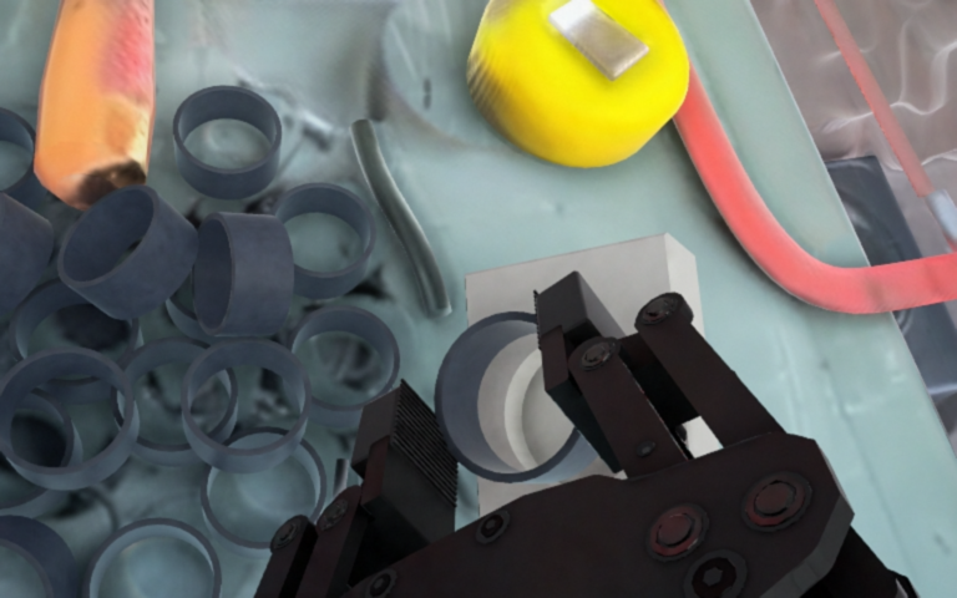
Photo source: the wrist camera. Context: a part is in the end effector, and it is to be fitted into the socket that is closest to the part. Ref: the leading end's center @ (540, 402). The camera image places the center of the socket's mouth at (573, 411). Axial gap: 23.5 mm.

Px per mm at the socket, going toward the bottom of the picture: 4.8
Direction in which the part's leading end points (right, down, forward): [0.45, 0.18, 0.87]
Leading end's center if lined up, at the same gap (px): (525, 400)
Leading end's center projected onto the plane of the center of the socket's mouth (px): (587, 413)

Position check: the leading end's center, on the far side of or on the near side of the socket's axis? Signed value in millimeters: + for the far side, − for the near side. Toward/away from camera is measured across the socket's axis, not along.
-3.1

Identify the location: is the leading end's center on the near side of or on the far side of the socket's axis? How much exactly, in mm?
3.1 mm to the near side
